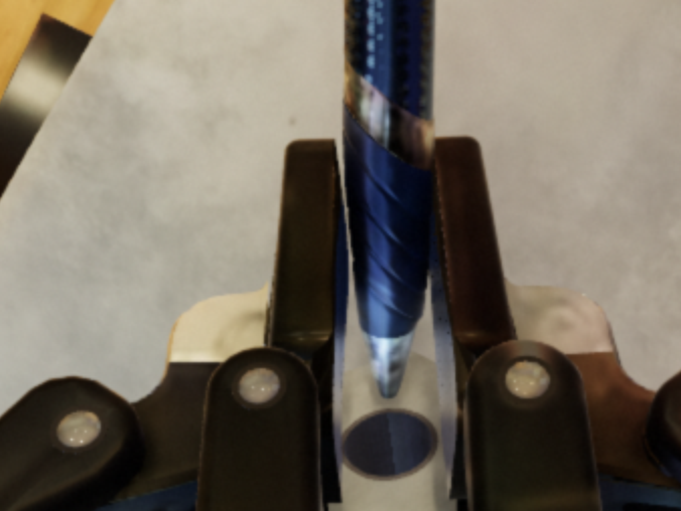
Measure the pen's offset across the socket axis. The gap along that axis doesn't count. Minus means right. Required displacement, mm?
1 mm

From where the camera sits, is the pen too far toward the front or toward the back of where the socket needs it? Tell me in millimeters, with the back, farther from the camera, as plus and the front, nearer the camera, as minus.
+7 mm

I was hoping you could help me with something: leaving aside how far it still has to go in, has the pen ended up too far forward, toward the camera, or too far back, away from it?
back

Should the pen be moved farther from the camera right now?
No

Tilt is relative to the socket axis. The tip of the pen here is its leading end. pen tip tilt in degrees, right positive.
-6

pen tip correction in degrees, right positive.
6
